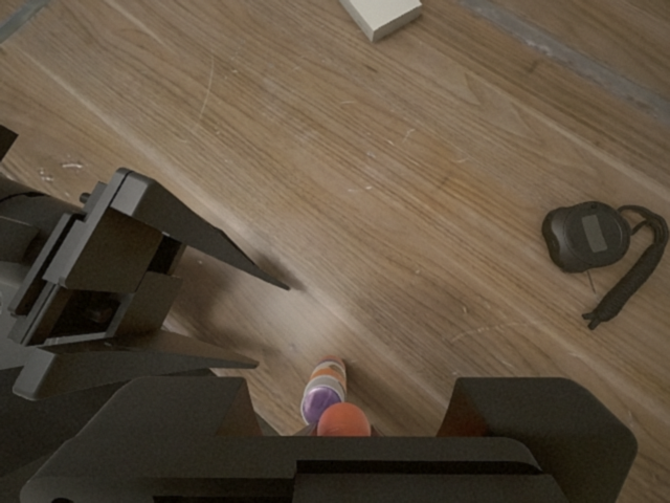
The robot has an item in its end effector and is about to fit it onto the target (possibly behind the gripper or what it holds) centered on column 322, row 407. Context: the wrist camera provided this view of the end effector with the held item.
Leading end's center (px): (343, 429)
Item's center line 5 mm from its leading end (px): (343, 434)
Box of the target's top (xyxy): [300, 384, 344, 431]
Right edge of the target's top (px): (344, 410)
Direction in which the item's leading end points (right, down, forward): [0.02, 0.10, 0.99]
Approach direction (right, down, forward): [0.03, 0.18, 0.98]
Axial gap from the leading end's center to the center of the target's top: 9.8 mm
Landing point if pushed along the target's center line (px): (343, 422)

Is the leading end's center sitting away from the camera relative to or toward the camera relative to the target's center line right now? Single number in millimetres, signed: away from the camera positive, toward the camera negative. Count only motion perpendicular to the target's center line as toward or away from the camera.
5.8

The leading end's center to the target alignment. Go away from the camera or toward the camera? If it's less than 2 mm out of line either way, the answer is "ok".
Toward

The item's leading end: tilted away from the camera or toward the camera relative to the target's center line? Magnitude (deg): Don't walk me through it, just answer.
4° toward

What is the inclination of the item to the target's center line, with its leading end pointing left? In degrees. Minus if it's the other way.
1

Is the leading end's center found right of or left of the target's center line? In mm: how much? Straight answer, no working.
12.6 mm right
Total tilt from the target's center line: 5°
